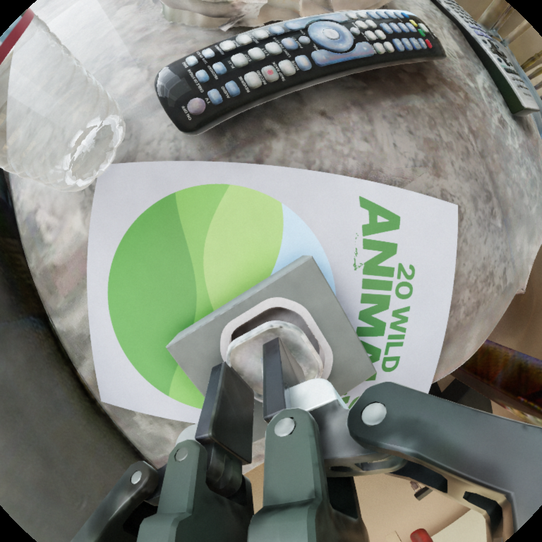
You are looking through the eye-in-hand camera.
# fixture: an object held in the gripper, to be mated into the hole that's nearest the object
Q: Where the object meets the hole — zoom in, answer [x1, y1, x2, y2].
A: [180, 250, 370, 440]
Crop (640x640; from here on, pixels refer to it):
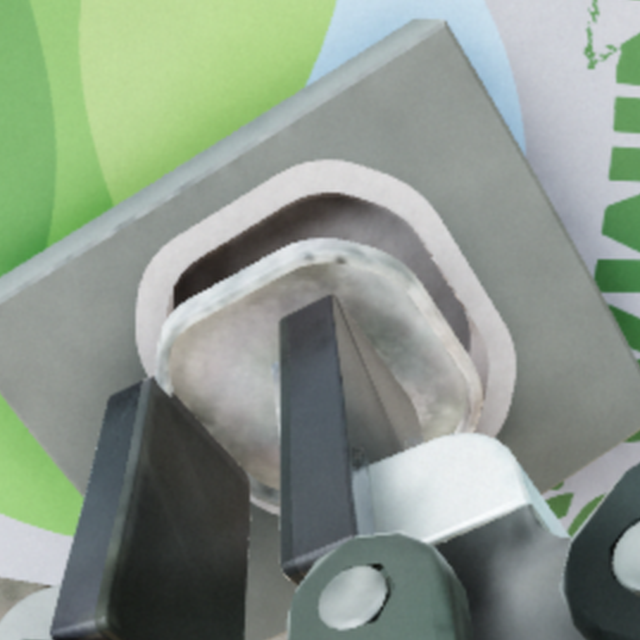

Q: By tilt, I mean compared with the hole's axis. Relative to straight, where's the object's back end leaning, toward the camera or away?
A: It's leaning away from the camera.
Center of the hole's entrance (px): [331, 359]
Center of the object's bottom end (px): [322, 382]
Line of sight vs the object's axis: 41 degrees
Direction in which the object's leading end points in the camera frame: [-0.09, -0.32, 0.94]
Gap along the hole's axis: 7 mm
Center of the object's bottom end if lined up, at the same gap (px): [336, 383]
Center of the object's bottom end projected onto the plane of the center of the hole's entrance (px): [317, 358]
